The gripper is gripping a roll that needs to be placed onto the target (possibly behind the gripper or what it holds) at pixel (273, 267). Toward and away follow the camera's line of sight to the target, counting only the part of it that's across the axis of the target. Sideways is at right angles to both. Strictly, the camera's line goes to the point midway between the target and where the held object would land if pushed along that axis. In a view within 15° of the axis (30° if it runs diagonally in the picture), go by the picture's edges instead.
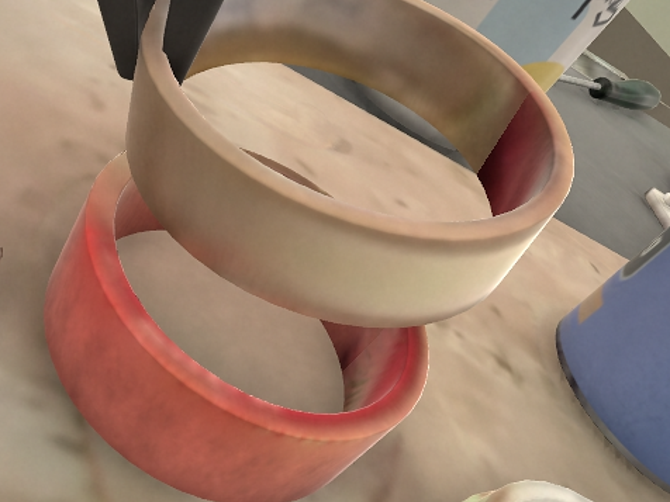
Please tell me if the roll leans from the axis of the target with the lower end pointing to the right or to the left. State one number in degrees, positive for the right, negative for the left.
10.5
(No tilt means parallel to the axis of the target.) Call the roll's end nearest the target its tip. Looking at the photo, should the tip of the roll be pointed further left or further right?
It should be pointed further left.
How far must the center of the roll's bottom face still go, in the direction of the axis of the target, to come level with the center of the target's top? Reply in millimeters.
16 mm
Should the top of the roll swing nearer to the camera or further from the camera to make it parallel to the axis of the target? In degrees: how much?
9.9° further
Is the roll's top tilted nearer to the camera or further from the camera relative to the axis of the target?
nearer
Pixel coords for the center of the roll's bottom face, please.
(327, 167)
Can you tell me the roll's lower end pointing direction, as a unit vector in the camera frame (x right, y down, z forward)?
[-0.26, 0.65, 0.71]
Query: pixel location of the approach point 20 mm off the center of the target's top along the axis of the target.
(326, 198)
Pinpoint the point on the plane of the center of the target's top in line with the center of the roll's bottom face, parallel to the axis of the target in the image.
(288, 220)
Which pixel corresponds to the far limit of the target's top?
(328, 191)
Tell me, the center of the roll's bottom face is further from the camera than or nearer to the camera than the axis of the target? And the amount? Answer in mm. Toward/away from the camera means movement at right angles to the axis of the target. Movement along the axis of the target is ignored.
18 mm further
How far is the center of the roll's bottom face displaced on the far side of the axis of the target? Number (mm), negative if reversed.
18
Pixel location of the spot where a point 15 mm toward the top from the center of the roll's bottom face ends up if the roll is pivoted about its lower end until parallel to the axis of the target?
(367, 112)
